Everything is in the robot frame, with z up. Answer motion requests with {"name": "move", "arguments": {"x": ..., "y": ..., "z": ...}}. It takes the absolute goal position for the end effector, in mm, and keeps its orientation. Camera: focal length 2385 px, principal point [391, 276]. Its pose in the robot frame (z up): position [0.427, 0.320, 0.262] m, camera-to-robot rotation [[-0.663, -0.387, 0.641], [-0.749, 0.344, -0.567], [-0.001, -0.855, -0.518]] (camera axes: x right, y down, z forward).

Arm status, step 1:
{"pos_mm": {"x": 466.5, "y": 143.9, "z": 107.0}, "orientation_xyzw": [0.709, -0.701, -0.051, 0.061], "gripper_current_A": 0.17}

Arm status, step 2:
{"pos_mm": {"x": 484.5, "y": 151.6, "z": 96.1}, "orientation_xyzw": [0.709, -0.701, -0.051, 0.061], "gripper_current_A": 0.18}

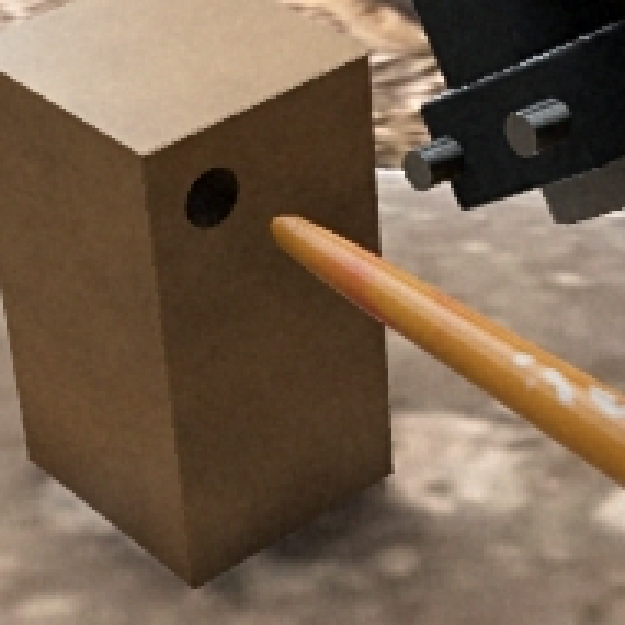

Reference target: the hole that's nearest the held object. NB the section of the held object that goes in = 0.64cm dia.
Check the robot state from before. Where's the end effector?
{"x": 484.5, "y": 151.6, "z": 96.1}
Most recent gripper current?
0.18 A
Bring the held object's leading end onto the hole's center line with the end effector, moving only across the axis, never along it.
{"name": "move", "arguments": {"x": 484.5, "y": 157.3, "z": 99.6}}
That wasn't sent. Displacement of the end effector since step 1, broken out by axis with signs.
{"x": 18.0, "y": 7.7, "z": -10.9}
